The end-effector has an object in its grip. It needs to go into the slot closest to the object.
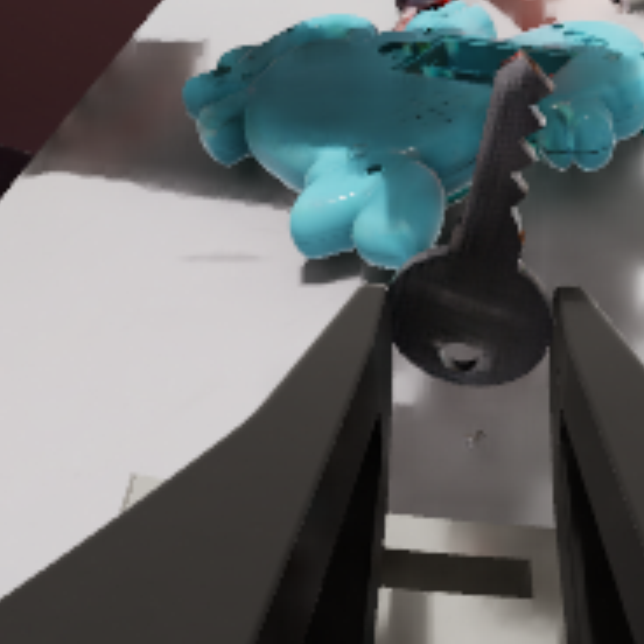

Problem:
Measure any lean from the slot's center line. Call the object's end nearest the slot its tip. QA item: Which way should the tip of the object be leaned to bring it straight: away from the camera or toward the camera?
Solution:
The tip should be leaned 4° away from the camera.
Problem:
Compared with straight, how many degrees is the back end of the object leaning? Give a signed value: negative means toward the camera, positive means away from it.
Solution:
+4°
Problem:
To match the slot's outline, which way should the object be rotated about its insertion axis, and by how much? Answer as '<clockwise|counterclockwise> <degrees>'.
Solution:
counterclockwise 11
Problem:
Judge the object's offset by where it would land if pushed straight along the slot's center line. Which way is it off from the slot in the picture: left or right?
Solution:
Left
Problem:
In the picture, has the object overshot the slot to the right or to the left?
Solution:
It has overshot to the left.
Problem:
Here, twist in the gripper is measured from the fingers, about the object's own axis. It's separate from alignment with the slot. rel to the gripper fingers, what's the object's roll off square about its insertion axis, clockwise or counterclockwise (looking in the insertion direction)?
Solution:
clockwise
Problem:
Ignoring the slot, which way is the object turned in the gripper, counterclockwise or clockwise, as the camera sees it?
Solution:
It's turned clockwise in the gripper.
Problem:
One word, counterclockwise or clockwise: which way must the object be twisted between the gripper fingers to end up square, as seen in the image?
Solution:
counterclockwise
